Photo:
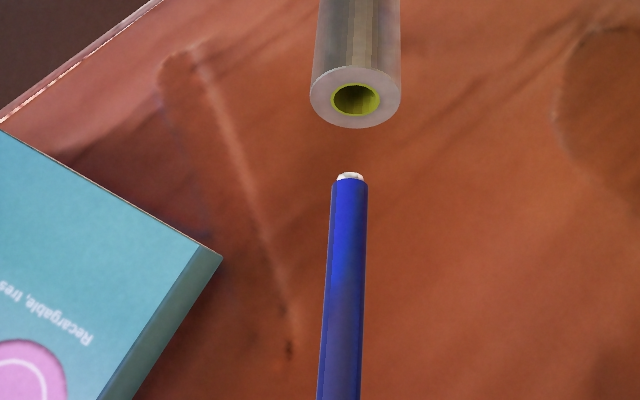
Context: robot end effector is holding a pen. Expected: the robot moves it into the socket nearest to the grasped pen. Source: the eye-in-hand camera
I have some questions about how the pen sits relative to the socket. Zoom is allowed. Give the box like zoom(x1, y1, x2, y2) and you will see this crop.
zoom(240, 30, 610, 400)
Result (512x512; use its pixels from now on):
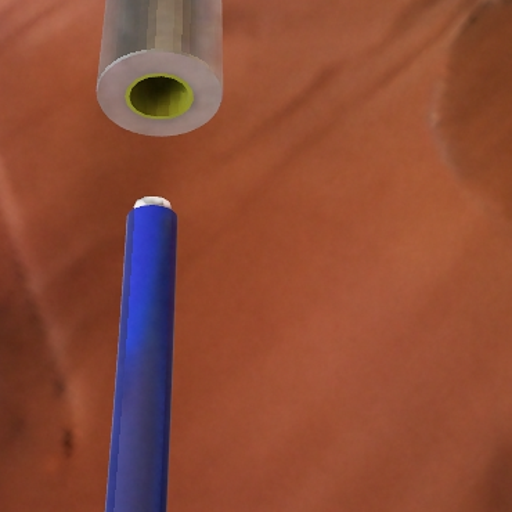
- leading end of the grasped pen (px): (153,205)
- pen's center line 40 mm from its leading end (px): (139,422)
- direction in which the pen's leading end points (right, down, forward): [0.08, -0.89, 0.45]
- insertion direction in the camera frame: [0.07, -0.86, 0.50]
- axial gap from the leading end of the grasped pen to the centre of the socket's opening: 33.2 mm
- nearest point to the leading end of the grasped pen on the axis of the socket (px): (153,226)
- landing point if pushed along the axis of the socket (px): (159,72)
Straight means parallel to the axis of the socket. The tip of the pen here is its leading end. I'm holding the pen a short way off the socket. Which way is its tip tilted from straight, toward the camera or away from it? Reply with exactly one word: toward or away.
toward
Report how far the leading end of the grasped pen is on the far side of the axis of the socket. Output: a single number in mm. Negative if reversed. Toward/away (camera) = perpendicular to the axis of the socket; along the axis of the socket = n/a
-7.7
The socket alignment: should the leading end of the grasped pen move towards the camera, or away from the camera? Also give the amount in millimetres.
away, 7.7 mm
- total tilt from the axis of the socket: 3°
